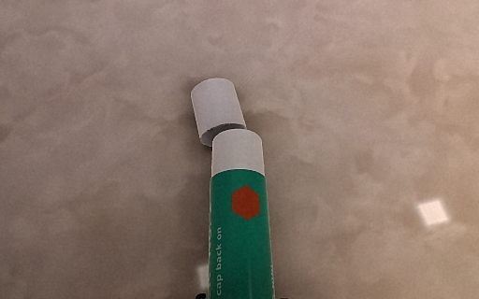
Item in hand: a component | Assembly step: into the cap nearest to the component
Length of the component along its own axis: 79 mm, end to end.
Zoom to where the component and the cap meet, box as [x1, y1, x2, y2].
[110, 29, 380, 299]
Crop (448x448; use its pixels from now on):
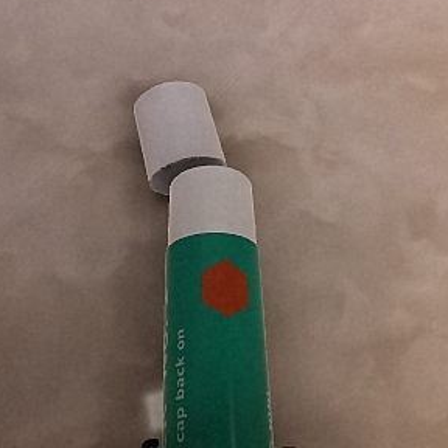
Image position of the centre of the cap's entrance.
(188, 176)
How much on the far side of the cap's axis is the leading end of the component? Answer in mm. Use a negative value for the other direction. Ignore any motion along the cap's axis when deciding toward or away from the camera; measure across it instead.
-11.3
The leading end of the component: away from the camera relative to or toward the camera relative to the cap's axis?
toward
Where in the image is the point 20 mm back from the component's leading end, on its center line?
(213, 272)
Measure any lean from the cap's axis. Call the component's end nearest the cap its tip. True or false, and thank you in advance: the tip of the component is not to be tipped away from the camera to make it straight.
True
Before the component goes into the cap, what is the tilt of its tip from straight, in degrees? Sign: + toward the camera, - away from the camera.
-8°
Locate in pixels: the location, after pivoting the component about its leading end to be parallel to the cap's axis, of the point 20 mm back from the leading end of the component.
(234, 273)
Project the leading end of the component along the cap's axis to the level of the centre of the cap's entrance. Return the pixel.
(200, 150)
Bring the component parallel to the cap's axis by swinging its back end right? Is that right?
yes
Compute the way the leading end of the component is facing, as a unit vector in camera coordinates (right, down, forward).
[-0.03, -0.86, 0.52]
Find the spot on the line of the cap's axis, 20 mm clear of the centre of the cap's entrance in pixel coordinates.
(208, 252)
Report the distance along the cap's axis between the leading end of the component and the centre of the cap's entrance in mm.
9.6 mm
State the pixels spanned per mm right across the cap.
4.1
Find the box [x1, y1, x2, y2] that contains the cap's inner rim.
[151, 157, 224, 194]
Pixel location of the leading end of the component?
(210, 187)
